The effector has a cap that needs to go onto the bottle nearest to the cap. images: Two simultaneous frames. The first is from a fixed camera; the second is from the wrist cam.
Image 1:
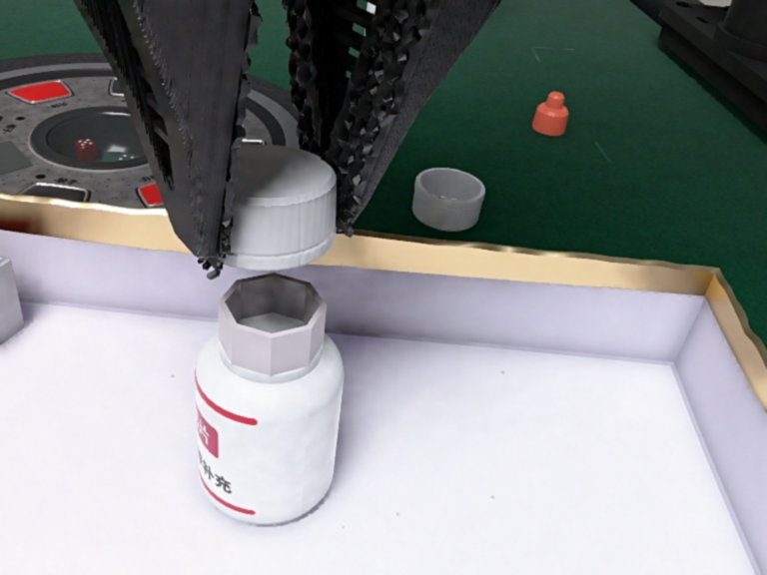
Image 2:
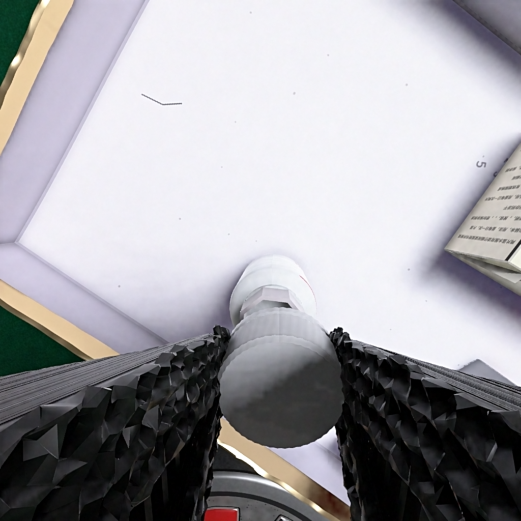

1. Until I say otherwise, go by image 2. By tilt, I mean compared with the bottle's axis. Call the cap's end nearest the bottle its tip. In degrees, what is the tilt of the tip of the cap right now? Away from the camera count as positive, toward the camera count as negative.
-4.7°

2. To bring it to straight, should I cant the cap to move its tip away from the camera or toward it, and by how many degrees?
Tip away from the camera, 4.7°

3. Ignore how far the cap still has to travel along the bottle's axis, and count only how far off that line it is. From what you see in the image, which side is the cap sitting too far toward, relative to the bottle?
The right

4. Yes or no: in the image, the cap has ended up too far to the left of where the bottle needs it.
No

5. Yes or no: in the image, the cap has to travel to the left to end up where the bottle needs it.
Yes
